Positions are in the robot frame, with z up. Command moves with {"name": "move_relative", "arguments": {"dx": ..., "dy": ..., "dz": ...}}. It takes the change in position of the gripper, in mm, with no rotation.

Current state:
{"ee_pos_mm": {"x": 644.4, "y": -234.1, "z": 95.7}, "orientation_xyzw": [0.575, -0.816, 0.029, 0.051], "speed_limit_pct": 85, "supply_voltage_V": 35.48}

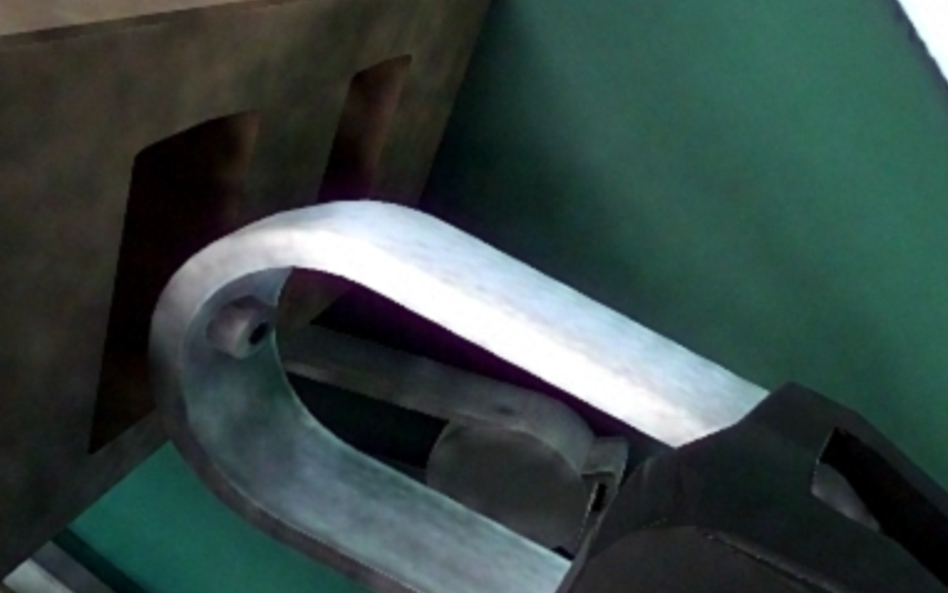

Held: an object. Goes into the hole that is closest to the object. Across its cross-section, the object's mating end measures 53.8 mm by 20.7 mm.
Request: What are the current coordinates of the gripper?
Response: {"x": 644.4, "y": -234.1, "z": 95.7}
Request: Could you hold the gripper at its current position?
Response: {"name": "move_relative", "arguments": {"dx": 0.0, "dy": 0.0, "dz": 0.0}}
